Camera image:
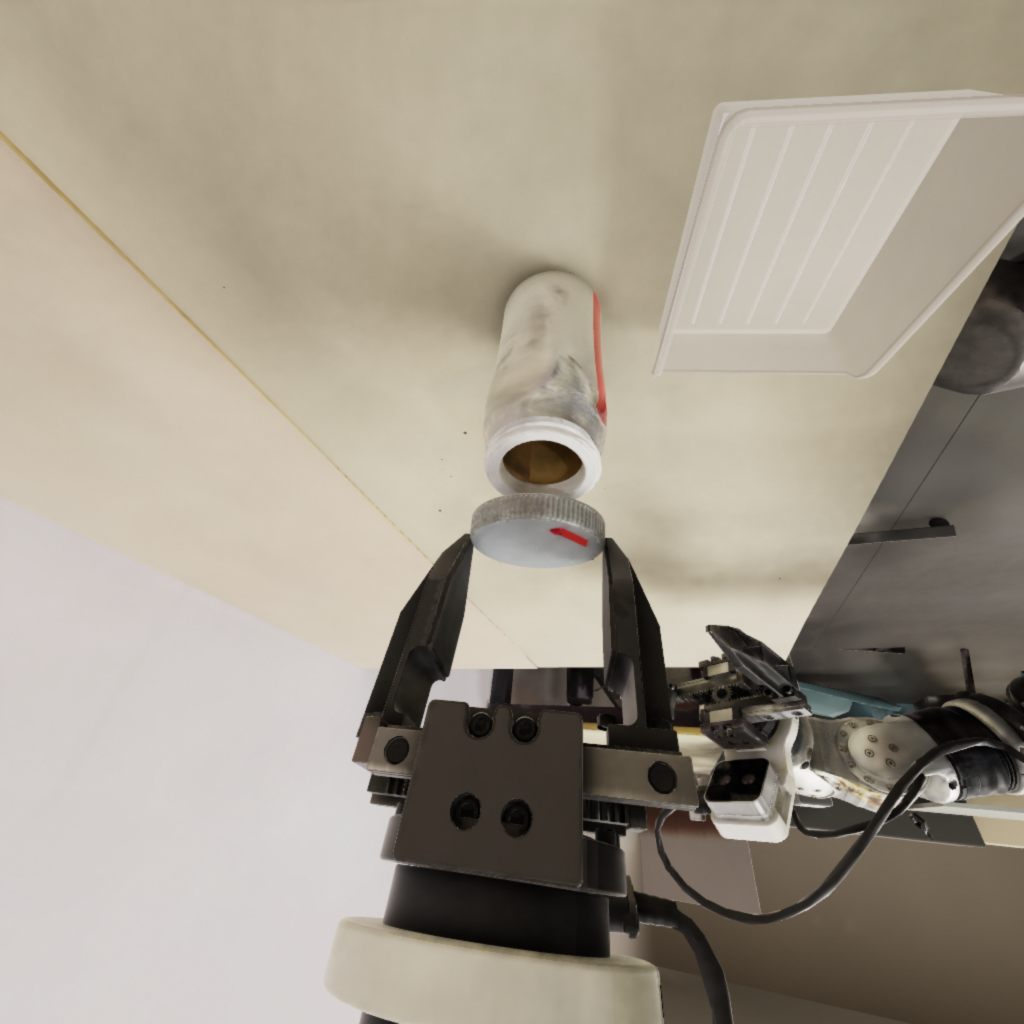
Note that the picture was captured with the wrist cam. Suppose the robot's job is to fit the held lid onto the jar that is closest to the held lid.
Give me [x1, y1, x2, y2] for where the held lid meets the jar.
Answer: [450, 390, 640, 580]
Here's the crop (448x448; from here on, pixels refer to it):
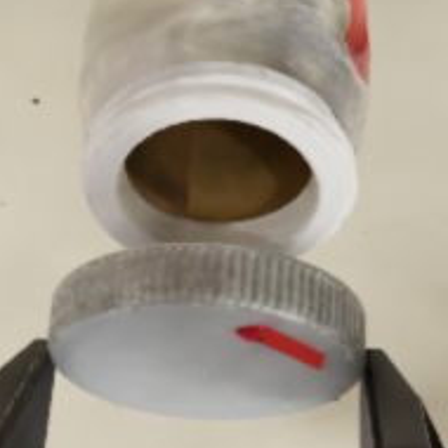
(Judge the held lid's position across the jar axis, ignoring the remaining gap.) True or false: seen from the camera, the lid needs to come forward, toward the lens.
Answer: True
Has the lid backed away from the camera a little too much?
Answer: Yes
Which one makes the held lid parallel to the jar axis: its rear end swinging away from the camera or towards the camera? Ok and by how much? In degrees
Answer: towards, 9°
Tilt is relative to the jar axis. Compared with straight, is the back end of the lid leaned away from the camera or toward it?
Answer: Away from the camera
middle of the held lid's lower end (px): (206, 317)
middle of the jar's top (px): (214, 197)
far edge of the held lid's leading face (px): (202, 375)
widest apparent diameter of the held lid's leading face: 314 px
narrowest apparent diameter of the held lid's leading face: 134 px
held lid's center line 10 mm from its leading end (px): (203, 375)
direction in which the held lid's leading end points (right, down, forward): [0.08, -0.89, 0.45]
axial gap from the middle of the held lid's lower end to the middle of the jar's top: 16.2 mm
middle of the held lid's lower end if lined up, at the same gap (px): (209, 276)
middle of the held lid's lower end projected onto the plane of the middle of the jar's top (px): (212, 240)
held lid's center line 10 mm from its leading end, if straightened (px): (203, 370)
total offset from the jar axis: 11.4 mm
